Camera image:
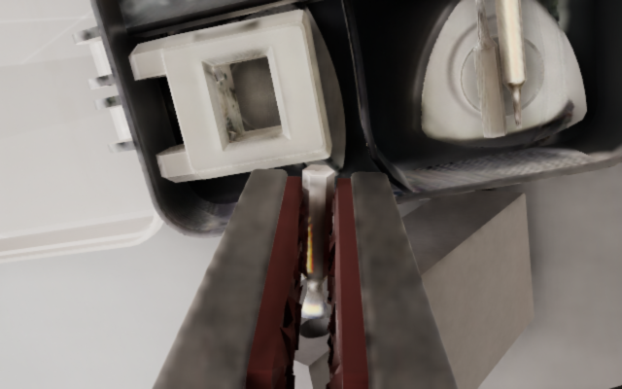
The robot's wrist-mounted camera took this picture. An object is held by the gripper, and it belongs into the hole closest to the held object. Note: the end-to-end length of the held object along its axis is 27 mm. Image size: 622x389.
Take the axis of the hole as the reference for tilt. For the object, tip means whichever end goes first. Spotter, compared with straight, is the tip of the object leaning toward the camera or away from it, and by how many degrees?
Away from the camera, 14°
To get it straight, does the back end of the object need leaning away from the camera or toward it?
Away from the camera
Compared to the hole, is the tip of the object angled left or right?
Left.
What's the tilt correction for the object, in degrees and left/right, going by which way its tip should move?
10° right
